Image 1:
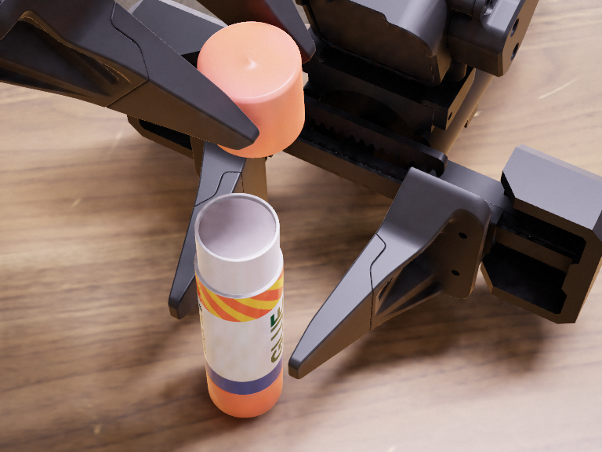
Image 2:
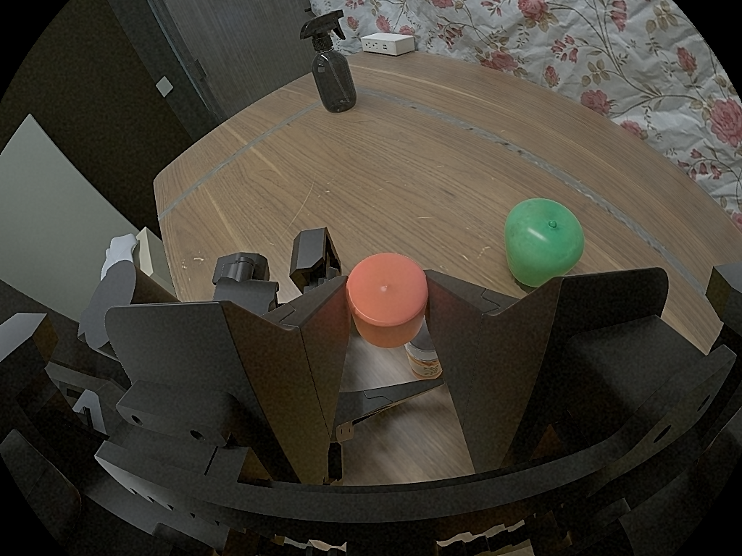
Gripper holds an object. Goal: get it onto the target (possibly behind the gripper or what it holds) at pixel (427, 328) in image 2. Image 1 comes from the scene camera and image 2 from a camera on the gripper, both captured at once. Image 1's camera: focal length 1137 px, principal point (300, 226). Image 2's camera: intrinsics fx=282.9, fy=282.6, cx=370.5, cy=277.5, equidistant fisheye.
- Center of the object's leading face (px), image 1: (255, 116)
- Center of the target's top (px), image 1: (236, 226)
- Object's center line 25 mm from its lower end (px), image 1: (248, 59)
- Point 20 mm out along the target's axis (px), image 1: (234, 183)
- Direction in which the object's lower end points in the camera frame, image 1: [0.03, 0.51, 0.86]
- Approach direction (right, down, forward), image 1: [-0.01, 0.59, 0.81]
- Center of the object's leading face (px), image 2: (388, 315)
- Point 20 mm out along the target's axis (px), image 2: (427, 313)
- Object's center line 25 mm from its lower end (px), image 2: (387, 285)
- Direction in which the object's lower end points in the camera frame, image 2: [0.08, 0.49, 0.87]
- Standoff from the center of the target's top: 30.3 mm
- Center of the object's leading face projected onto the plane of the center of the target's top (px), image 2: (396, 336)
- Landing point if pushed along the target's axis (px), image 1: (257, 184)
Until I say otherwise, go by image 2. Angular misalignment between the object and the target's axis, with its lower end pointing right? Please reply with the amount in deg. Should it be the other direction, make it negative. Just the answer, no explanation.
-6
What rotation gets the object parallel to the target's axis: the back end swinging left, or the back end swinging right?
Left
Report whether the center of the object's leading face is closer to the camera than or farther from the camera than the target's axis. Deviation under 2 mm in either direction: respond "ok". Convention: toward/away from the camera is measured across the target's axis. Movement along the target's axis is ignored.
ok
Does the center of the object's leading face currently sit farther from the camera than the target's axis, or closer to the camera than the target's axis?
Closer
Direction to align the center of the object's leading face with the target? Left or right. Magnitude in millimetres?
Right, 16.1 mm
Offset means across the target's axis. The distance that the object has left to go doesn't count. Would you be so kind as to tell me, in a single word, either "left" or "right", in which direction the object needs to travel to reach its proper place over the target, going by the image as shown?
right
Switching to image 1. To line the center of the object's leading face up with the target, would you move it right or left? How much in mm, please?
Left, 6.4 mm
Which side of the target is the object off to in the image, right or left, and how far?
Right, 6.4 mm
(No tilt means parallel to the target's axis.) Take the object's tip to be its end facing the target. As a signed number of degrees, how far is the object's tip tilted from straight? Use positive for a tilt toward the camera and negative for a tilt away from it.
-5°
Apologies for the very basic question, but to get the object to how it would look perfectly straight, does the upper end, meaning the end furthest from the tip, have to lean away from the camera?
Yes
